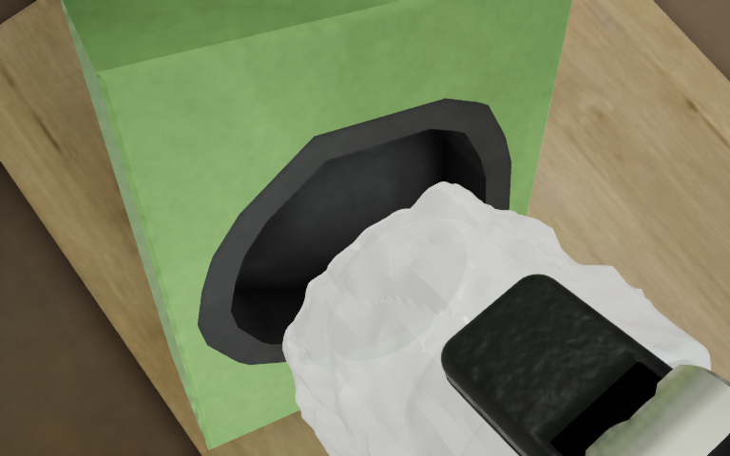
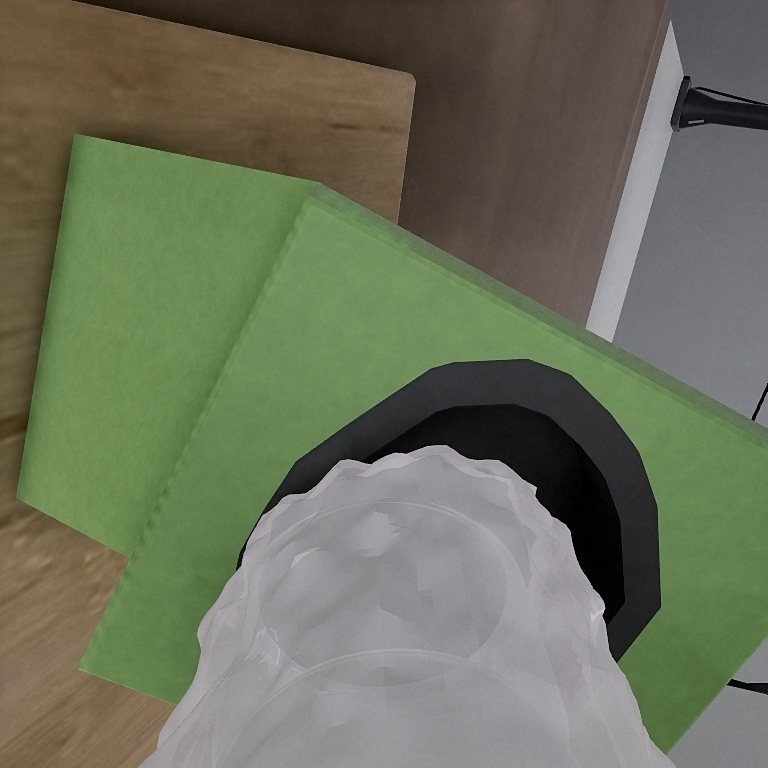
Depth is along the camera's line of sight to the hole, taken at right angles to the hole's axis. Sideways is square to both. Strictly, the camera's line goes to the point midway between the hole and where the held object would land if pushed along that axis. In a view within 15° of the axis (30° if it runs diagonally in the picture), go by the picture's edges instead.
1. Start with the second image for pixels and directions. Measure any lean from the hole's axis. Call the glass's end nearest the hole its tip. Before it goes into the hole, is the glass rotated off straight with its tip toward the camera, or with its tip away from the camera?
It's rotated with its tip toward the camera.

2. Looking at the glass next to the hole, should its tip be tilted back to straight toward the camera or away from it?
Its tip should be tilted back away from the camera.

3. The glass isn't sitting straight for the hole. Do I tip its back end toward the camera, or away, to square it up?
Toward

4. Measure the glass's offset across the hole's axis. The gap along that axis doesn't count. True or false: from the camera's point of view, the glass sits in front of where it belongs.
True

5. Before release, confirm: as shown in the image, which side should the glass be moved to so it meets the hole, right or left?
Right
